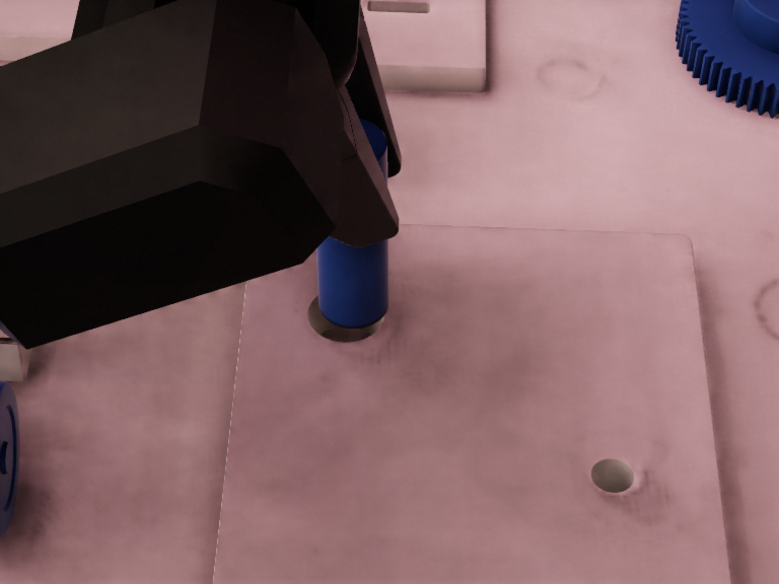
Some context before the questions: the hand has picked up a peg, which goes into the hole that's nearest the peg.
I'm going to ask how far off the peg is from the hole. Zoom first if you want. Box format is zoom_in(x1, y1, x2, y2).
zoom_in(270, 210, 450, 390)
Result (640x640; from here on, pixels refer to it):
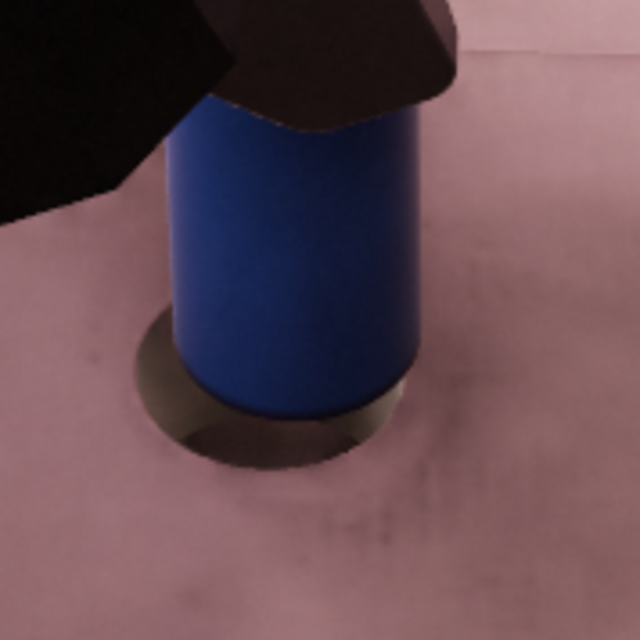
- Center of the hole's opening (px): [269, 369]
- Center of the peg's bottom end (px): [298, 335]
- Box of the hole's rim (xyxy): [137, 273, 403, 468]
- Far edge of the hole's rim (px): [271, 272]
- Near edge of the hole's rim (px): [268, 468]
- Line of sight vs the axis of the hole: 43 deg
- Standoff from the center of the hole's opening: 3.3 mm
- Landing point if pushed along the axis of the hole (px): [297, 369]

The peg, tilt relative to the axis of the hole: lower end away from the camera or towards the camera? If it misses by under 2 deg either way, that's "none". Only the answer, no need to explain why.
none

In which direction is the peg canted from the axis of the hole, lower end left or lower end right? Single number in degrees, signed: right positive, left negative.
2

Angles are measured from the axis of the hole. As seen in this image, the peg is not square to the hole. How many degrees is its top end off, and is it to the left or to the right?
2 degrees, to the left
